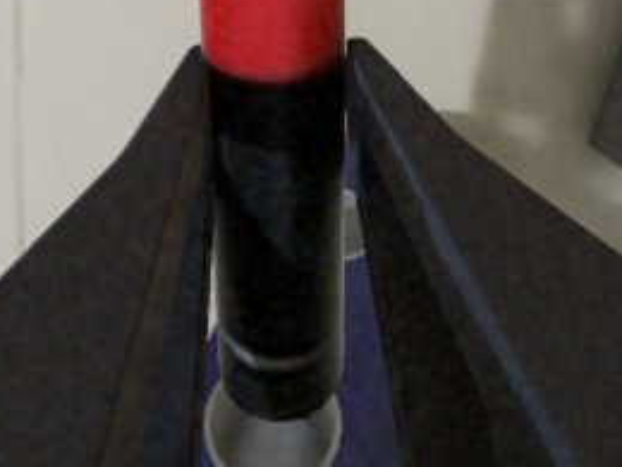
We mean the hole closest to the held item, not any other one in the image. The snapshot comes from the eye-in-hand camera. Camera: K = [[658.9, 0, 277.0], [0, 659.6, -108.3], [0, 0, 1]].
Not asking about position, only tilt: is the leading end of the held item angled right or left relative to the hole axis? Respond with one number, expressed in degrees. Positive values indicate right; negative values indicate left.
1

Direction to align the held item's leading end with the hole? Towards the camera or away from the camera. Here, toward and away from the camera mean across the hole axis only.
Away

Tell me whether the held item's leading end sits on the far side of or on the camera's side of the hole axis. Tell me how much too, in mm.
1.9 mm to the camera's side

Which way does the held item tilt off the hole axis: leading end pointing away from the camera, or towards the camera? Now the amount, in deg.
1° towards
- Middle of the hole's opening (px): (272, 417)
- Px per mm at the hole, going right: 5.2
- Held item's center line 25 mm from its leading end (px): (277, 252)
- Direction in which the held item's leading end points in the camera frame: [0.02, 0.97, 0.26]

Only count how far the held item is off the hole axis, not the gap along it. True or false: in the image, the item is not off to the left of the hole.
True

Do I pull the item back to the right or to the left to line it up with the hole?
left
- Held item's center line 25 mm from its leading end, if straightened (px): (280, 253)
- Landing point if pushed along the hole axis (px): (281, 427)
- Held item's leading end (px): (280, 365)
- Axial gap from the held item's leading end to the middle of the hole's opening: 15.1 mm
